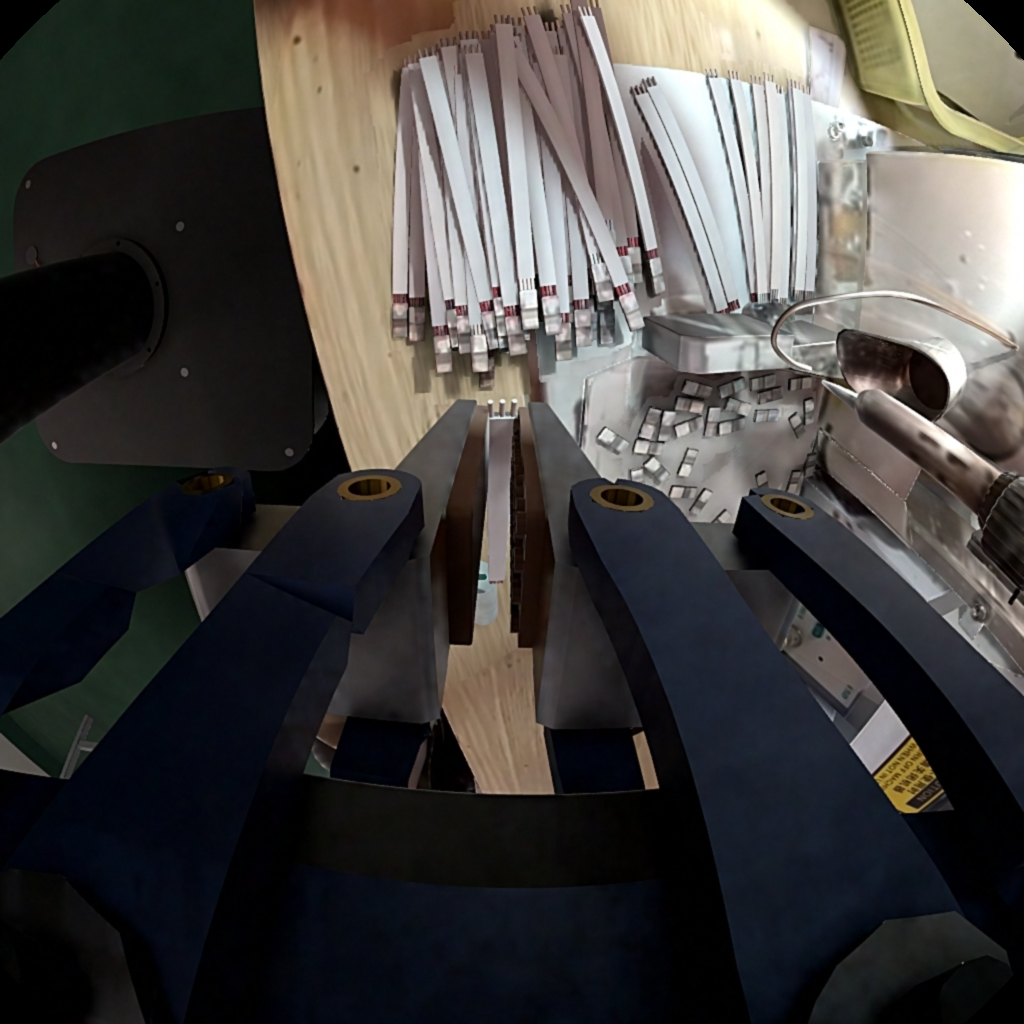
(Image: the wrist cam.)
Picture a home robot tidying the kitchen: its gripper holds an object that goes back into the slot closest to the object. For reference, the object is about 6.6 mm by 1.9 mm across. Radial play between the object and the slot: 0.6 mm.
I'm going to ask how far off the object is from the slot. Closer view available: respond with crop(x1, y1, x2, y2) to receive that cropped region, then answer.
crop(440, 540, 550, 650)
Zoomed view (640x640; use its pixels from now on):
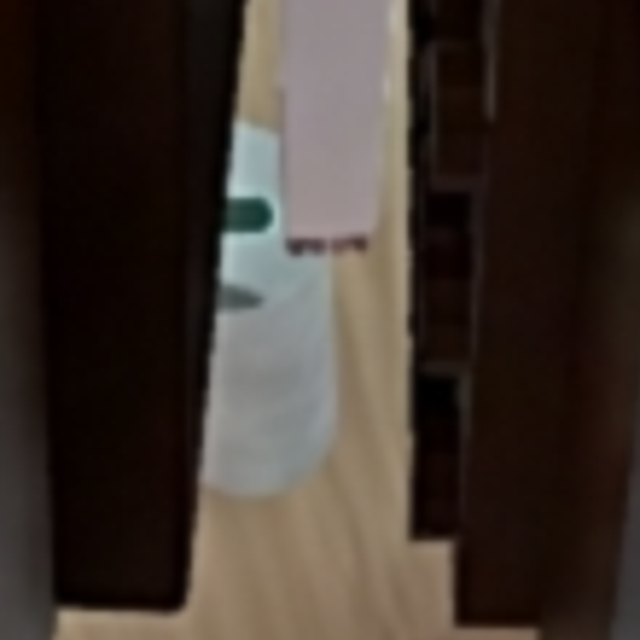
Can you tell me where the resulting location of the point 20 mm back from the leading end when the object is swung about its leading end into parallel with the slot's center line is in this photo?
(323, 134)
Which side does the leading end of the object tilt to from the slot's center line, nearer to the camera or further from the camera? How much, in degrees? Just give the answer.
2 degrees further
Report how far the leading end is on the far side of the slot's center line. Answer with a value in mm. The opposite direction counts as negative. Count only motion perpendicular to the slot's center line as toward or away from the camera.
-10.1
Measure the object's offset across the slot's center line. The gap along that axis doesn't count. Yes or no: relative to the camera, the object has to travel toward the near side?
No
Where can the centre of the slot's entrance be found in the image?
(224, 216)
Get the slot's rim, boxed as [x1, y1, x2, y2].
[174, 197, 273, 235]
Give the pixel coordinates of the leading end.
(328, 246)
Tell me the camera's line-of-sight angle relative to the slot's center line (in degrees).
22
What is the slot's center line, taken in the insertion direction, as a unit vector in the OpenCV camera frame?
[-0.02, 0.49, 0.87]
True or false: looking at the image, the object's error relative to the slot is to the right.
True
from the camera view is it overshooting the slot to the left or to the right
to the right
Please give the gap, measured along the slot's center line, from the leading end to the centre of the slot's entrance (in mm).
17.8
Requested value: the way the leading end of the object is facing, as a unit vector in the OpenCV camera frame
[-0.04, 0.45, 0.89]
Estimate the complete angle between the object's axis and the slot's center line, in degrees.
3
